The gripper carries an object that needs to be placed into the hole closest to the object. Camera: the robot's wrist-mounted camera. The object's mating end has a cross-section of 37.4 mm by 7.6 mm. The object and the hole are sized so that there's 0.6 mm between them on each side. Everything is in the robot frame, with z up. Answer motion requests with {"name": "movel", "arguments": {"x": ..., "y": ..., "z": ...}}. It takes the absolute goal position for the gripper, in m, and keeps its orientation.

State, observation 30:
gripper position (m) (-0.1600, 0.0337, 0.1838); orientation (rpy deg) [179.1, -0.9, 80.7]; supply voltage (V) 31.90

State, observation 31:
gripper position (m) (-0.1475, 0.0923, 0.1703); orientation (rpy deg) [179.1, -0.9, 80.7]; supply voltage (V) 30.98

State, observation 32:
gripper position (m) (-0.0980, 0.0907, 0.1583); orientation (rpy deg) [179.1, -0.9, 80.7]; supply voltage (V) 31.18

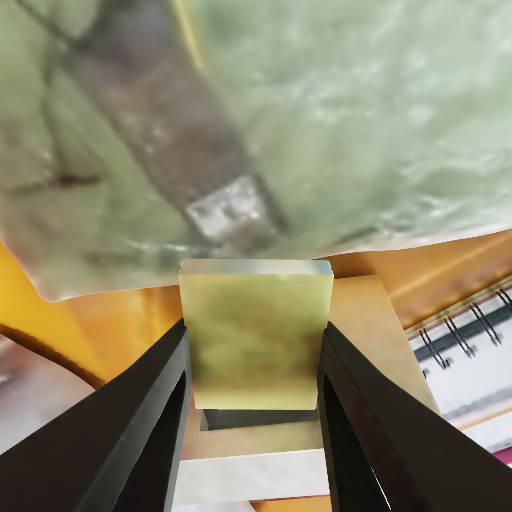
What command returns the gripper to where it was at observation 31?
{"name": "movel", "arguments": {"x": -0.1475, "y": 0.0923, "z": 0.1703}}
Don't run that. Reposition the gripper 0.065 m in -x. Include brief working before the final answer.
Now at (-0.0980, 0.0907, 0.1583)
Move by (-0.0650, 0.0000, 0.0000)
x: -0.0980 - 0.0650 = -0.1630
y: 0.0907 + 0.0000 = 0.0907
z: 0.1583 + 0.0000 = 0.1583
So: {"name": "movel", "arguments": {"x": -0.1630, "y": 0.0907, "z": 0.1583}}
